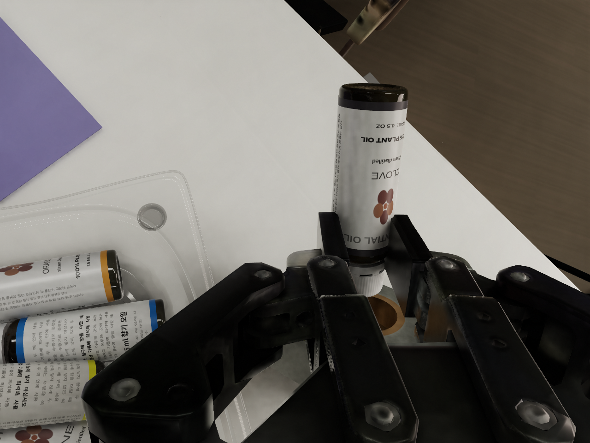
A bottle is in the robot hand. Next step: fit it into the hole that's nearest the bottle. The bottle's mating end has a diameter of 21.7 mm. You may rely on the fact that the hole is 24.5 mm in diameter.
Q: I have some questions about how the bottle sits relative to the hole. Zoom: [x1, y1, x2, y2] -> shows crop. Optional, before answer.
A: [180, 80, 540, 440]
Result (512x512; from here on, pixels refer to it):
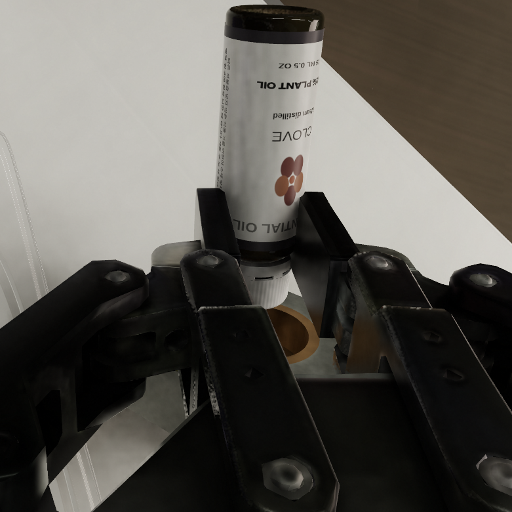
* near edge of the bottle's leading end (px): (247, 311)
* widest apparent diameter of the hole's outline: 89 px
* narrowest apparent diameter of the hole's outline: 50 px
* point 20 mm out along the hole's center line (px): (272, 268)
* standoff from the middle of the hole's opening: 7.1 mm
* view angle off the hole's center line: 56 degrees
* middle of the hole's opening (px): (264, 330)

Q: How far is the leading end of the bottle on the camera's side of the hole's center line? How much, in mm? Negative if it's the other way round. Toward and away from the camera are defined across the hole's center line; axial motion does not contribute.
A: -8.0

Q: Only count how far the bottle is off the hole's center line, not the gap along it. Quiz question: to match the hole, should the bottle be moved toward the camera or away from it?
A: Toward it
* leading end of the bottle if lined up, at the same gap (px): (267, 308)
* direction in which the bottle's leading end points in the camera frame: [-0.02, 0.92, 0.39]

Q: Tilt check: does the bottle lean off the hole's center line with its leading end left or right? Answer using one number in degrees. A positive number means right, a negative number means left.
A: +1

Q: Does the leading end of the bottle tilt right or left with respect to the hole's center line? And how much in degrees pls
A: right, 1 degree
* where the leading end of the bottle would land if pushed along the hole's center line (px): (247, 312)
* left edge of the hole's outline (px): (220, 324)
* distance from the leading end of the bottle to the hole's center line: 9.6 mm
